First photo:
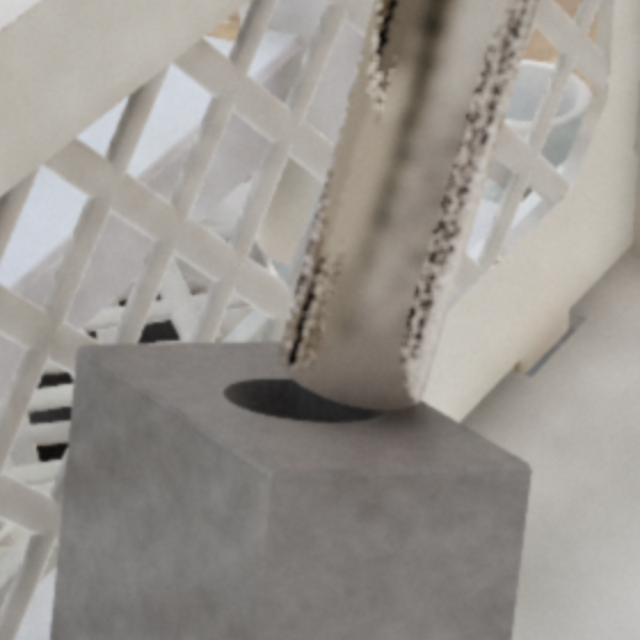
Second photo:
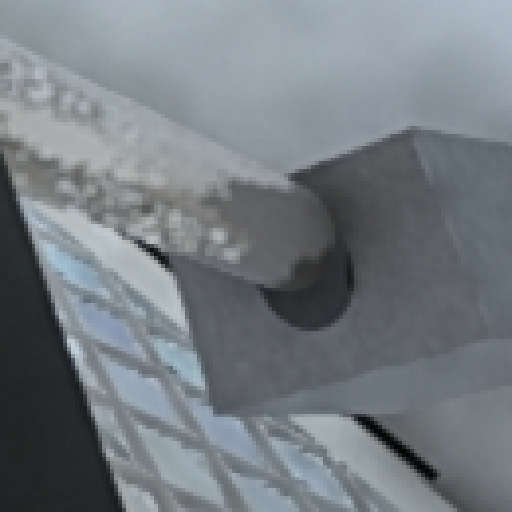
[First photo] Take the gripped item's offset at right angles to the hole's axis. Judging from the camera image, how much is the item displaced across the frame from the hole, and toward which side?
4.4 mm toward the right
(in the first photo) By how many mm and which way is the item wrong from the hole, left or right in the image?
4.4 mm right
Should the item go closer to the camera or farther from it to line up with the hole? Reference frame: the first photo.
Closer
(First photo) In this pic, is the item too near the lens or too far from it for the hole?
Too far
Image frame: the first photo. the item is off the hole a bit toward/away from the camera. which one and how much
away, 1.7 mm
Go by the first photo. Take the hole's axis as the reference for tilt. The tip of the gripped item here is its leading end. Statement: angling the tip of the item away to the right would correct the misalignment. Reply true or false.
true
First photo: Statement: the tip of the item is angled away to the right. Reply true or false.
false
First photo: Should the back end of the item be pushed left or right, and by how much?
Left, 9°
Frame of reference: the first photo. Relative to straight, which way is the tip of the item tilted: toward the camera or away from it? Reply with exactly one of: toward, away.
away
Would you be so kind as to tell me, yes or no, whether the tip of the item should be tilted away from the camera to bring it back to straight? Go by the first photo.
No
